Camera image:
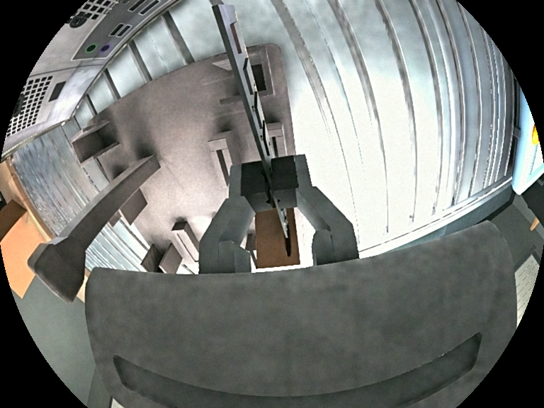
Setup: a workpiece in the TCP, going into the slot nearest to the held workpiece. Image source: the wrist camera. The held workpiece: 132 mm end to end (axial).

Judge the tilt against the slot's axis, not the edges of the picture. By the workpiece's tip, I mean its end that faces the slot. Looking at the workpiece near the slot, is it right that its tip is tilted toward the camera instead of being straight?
Yes

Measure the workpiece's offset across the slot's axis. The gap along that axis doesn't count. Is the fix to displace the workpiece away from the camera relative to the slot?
No

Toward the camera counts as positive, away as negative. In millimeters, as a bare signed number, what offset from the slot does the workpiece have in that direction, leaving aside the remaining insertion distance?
-12.1

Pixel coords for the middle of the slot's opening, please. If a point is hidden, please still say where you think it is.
(286, 235)

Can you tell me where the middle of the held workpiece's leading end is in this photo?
(285, 219)

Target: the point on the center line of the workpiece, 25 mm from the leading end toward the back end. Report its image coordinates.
(280, 202)

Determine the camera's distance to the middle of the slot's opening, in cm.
14.2 cm

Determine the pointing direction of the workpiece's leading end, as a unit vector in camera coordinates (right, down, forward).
[0.18, 0.49, 0.85]

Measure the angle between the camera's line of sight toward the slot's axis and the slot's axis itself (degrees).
16.0°

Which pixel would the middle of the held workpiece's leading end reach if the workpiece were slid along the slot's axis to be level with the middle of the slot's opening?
(285, 220)

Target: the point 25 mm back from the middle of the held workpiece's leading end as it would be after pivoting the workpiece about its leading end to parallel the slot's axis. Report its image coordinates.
(281, 205)
